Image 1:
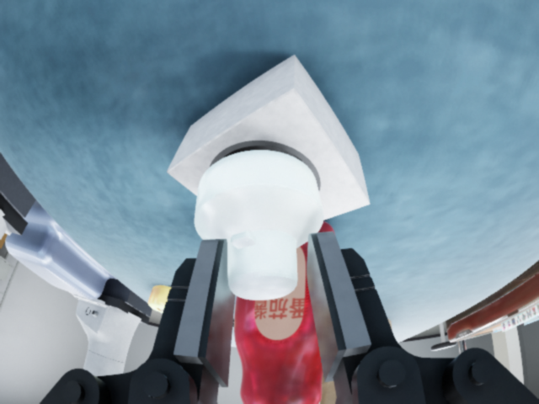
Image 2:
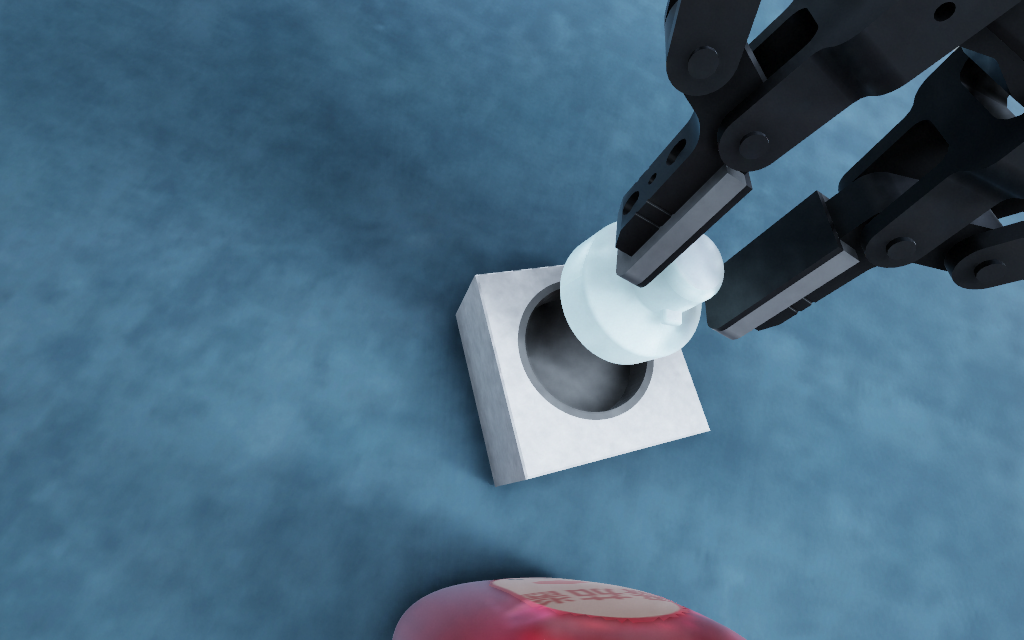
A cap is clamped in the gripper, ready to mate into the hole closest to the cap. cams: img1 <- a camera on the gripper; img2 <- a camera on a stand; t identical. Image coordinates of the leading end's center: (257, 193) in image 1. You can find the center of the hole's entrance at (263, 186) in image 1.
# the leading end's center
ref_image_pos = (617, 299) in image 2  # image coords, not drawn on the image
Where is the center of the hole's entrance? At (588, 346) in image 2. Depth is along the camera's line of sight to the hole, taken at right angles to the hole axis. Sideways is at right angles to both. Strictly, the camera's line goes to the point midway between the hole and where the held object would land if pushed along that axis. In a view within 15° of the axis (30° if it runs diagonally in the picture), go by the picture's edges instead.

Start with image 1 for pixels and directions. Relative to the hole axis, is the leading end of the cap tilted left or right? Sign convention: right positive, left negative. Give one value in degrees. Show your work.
Leading end at (257, 193)
30 mm back along its center line: (262, 274)
If it were straight, that would be at (246, 272)
The difference has a component of 16.7 px right
At about 3.46 px/mm, that's 16.7 / 3.46 = 4.8 mm
Its tail end leans asin(4.8 / 30) = 9° that way, so its leading end points left
So: -9
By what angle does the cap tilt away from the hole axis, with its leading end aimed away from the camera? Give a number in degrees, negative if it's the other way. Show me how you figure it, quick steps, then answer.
If it were straight, the cap would be seen about 49° from end-on
It's seen about 51° from end-on
Its tail end leans 51 - 49 = 2° away from the camera, so its leading end points towards the camera
So: -2
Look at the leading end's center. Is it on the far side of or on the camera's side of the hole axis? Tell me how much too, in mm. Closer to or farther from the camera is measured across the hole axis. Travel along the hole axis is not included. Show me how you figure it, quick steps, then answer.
Image 1: leading end at (257, 193), hole at (263, 186)
Image 2: leading end at (617, 299), hole at (588, 346)
Let g be the gap along the axis, d the offset away from image 1's camera, and s the offset to the right in image 1
s ≈ -1.8 mm
In image 1 it looks 2.8 mm out along the axis: 0.74 g + 0.68 d + 0.01 s = 2.8
In image 2 it looks 16.3 mm out along the axis: 0.51 g - 0.79 d + 0.34 s = 16.3
Solving: g = 14.7 mm, d = -11.9 mm
So: 11.9 mm to the camera's side
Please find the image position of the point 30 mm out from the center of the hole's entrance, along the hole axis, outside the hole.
(254, 247)
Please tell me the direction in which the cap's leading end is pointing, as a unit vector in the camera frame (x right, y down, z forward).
[-0.07, -0.80, 0.59]
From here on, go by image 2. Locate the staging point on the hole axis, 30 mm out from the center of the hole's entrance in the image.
(632, 313)
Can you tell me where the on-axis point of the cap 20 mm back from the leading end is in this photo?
(658, 280)
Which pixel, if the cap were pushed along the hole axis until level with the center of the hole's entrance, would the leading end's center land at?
(597, 316)
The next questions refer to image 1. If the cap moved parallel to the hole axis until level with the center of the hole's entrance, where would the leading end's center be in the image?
(262, 165)
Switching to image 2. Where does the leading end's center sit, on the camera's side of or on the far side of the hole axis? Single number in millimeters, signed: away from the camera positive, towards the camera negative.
10.4
